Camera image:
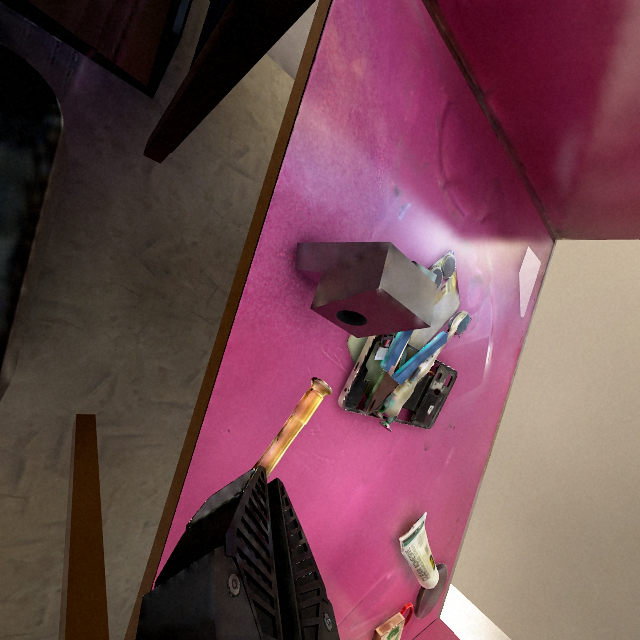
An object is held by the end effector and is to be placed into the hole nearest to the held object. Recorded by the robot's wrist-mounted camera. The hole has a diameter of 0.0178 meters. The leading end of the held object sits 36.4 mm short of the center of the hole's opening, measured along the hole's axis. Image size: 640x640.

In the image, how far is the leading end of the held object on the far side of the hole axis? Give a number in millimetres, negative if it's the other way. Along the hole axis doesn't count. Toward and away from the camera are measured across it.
11.1
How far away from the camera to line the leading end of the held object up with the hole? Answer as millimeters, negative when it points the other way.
-11.1
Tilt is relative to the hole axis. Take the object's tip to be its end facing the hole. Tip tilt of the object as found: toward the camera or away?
As found, the tip is tilted 6° away from the camera.
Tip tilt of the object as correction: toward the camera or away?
As correction, the tip should be tilted 6° toward the camera.
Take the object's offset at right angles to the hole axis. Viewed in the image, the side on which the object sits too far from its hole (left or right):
Left
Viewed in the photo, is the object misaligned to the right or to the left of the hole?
Left
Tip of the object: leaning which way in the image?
Right
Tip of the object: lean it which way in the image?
Left
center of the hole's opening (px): (351, 318)
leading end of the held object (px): (323, 383)
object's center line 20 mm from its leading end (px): (301, 414)
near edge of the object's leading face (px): (324, 379)
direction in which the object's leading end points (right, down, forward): [0.56, -0.70, 0.43]
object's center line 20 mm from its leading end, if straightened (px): (312, 420)
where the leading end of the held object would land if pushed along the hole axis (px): (340, 323)
